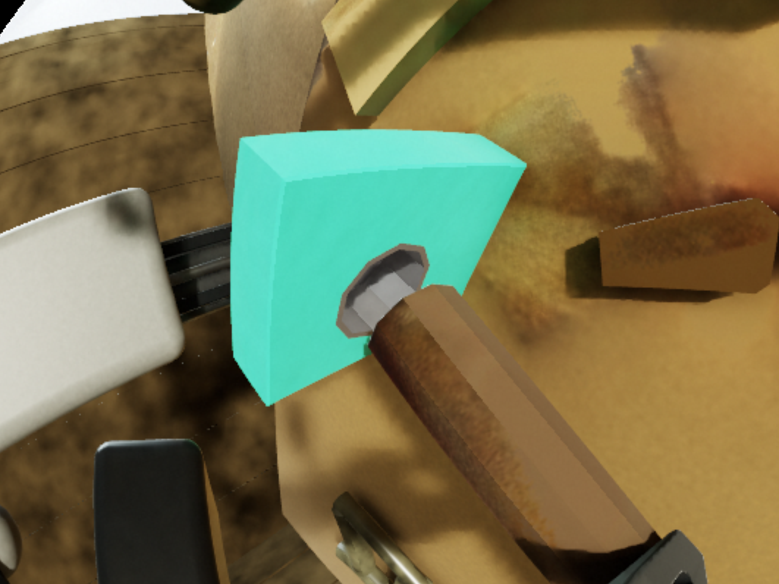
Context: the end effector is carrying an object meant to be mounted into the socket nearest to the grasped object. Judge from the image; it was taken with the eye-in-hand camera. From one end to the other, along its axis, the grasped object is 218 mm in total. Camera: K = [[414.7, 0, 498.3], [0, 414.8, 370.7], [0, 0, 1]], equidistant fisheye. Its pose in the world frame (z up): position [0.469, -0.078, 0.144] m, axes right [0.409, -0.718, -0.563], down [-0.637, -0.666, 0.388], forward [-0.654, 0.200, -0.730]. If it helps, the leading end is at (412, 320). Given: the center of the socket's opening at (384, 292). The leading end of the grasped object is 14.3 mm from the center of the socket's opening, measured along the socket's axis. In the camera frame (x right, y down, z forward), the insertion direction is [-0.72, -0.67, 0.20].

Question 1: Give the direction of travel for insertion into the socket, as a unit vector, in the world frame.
[0.00, 1.00, 0.00]
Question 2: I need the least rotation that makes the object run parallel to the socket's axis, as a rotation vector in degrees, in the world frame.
[5, 0, 6]
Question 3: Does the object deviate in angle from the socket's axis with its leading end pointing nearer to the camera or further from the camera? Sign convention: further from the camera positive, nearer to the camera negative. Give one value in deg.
0
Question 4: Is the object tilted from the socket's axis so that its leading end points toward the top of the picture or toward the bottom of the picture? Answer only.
Up
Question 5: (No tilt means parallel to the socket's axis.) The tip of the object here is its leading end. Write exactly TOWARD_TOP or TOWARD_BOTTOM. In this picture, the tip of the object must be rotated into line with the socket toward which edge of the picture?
TOWARD_BOTTOM
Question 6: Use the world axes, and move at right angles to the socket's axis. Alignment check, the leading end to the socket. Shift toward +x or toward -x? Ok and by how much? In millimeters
+x, 1.4 mm
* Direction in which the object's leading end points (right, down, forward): [-0.62, -0.76, 0.21]
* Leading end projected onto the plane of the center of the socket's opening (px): (386, 295)
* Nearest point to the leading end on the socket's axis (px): (411, 318)
